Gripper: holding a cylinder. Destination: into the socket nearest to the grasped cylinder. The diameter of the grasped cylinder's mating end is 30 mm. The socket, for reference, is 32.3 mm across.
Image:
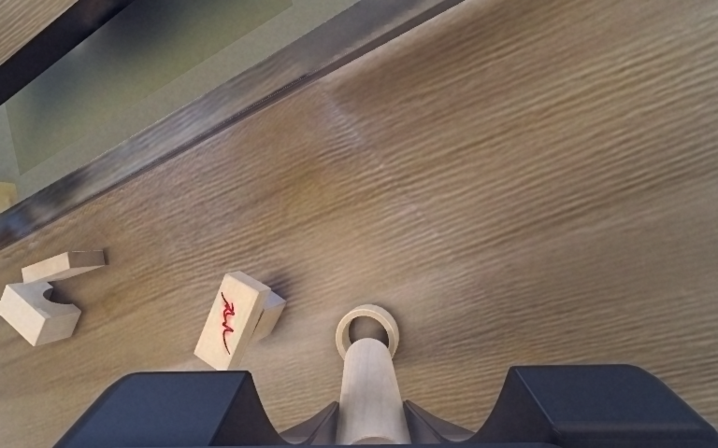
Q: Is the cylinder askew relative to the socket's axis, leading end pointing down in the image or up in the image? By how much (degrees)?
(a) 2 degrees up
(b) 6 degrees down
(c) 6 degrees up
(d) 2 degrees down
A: a
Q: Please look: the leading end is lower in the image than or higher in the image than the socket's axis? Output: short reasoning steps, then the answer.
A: Leading end at [368, 361], socket at [364, 340]
Gap along the axis ≈ 9.4 mm
Pushed straight in, it lands at [371, 355]
Its miss has a component of 14.7 px down in the image
Scale that way ≈ 1.51 px/mm
Offset = 14.7 / 1.51 = 9.7 mm
=> Lower
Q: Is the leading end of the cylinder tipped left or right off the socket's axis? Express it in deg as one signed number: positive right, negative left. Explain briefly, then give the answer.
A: Leading end at [368, 361]
50 mm back along its center line: [370, 408]
If it were straight, that would be at [342, 402]
The difference has a component of 27.0 px right
At about 2.03 px/mm, that's 27.0 / 2.03 = 13.3 mm
Its back end leans asin(13.3 / 50) = 15° that way, so its leading end points left
=> -15
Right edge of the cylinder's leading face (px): [391, 361]
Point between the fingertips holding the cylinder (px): [369, 409]
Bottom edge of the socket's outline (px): [364, 365]
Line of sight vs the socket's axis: 23 degrees
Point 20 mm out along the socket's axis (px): [356, 351]
